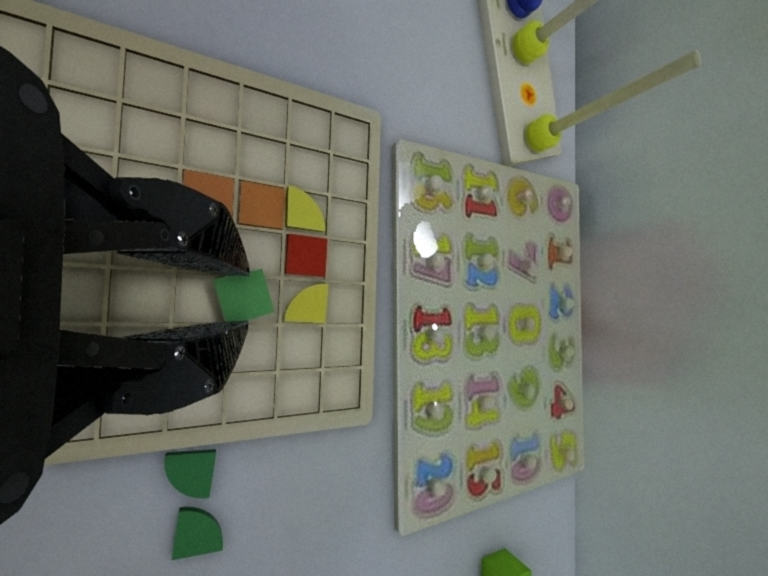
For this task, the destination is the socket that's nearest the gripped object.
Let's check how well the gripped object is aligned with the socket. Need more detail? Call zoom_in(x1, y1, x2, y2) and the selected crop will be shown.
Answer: zoom_in(170, 230, 300, 360)
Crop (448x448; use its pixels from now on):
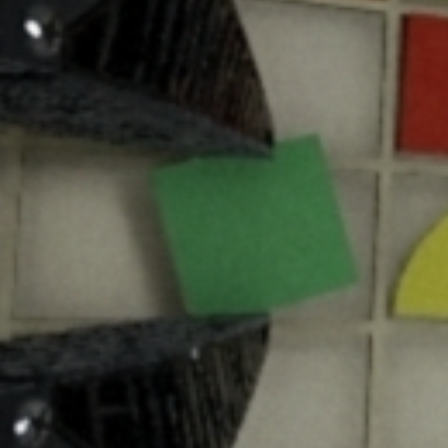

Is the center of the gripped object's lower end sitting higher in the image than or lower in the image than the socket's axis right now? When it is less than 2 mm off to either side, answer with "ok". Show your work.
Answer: Leading end at [253, 229], socket at [297, 243]
Gap along the axis ≈ 15.4 mm
Pushed straight in, it lands at [245, 229]
Its miss has a component of 13.7 px up in the image
Scale that way ≈ 5.56 px/mm
Offset = 13.7 / 5.56 = 2.5 mm
So: higher

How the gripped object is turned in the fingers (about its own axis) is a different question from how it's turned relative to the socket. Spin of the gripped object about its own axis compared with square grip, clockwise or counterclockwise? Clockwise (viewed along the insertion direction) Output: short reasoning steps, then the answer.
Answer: Across its leading end, its midline runs from [231, 152] to [275, 305]
Square in the fingers, that would run from [255, 150] to [251, 309]
So it's rolled about 16° counterclockwise
So: counterclockwise

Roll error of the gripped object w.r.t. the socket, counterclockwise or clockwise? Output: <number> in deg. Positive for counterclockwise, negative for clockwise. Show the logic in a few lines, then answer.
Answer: Across its leading end, its midline runs from [231, 152] to [275, 305]
Matched to the socket, that would run from [257, 151] to [249, 309]
So it's rolled about 18° counterclockwise
So: 18
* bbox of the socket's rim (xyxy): [208, 160, 381, 322]
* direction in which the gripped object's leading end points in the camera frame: [-0.55, 0.04, 0.83]
